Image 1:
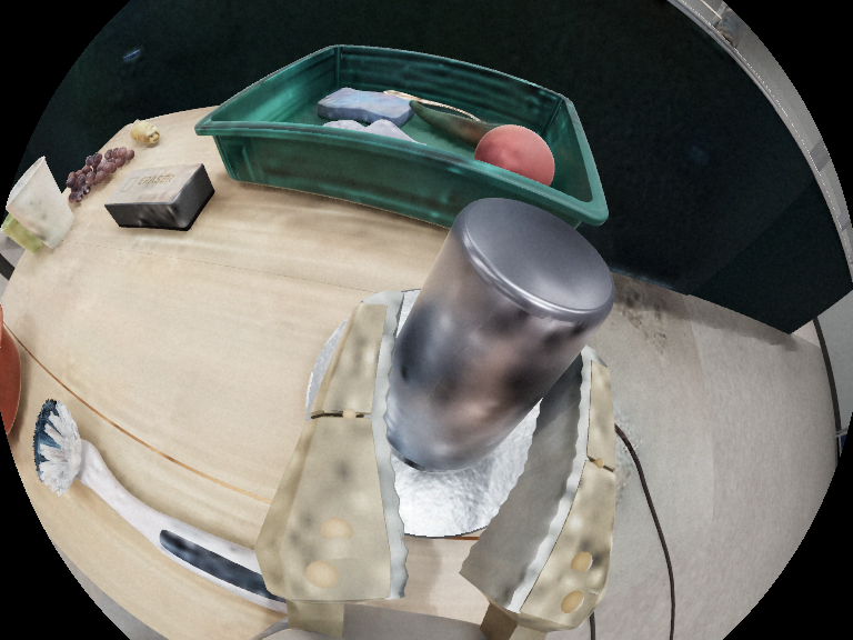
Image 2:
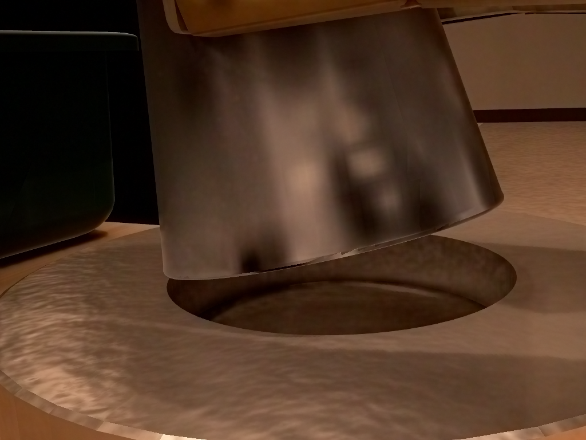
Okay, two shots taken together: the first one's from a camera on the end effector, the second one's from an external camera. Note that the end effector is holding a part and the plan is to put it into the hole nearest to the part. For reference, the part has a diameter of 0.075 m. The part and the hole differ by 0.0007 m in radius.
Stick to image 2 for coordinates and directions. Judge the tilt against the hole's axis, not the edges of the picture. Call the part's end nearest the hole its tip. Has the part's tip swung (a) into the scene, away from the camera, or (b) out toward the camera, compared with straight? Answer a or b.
b
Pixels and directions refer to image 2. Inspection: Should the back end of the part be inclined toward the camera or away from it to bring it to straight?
The back end should be inclined 7.1° toward the camera.
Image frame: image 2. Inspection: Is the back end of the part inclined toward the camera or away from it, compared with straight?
The back end is inclined 7.1° away from the camera.
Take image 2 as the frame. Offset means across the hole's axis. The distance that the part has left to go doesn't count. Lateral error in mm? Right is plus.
-1.2 mm
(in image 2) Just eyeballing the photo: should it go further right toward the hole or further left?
It should go further right.
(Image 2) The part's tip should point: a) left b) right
a
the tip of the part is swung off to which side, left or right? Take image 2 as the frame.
right
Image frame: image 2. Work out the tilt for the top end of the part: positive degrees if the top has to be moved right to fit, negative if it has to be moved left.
+10.3°
